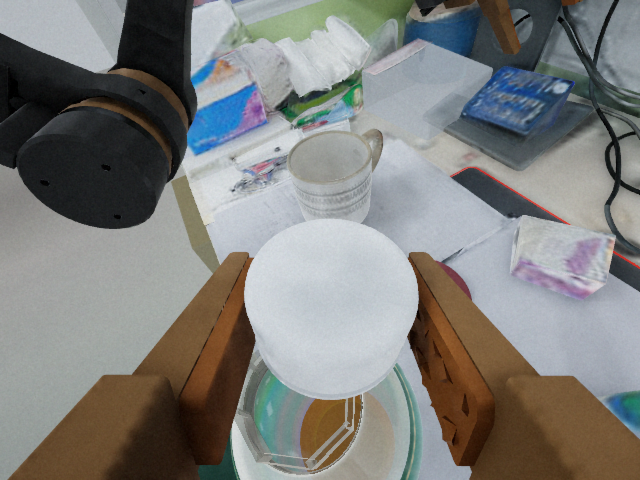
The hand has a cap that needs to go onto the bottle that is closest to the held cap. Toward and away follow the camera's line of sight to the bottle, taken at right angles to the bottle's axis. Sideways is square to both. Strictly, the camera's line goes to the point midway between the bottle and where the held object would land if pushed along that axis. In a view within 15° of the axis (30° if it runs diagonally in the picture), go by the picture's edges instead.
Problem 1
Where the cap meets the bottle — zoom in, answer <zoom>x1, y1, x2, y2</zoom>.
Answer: <zoom>170, 110, 530, 470</zoom>
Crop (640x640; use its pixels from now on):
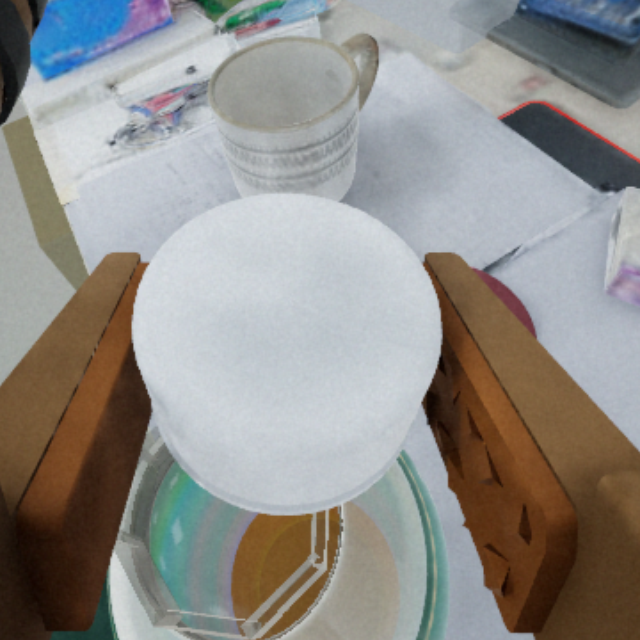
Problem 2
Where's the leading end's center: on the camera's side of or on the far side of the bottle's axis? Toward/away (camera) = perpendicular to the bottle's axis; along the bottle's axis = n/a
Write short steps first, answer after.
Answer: Leading end at (283, 371), bottle at (218, 499)
Gap along the axis ≈ 4.1 mm
Pushed straight on, it lands at (286, 384)
Its miss has a component of 61.4 px away from the camera
Scale that way ≈ 8.6 px/mm
Offset = 61.4 / 8.6 = 7.1 mm
Answer: Far side
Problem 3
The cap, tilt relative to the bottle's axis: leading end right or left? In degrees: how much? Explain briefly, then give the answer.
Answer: Leading end at (283, 371)
10 mm back along its center line: (285, 328)
If it were straight, that would be at (273, 334)
The difference has a component of 13.3 px right
At about 9.7 px/mm, that's 13.3 / 9.7 = 1.4 mm
Its rear end leans asin(1.4 / 10) = 8° that way, so its leading end points left
Answer: Left, 8°
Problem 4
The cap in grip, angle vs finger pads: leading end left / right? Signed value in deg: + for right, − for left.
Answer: 0
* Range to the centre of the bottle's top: 6.4 cm
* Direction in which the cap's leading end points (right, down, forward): [0.01, 0.66, 0.75]
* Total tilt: 8°
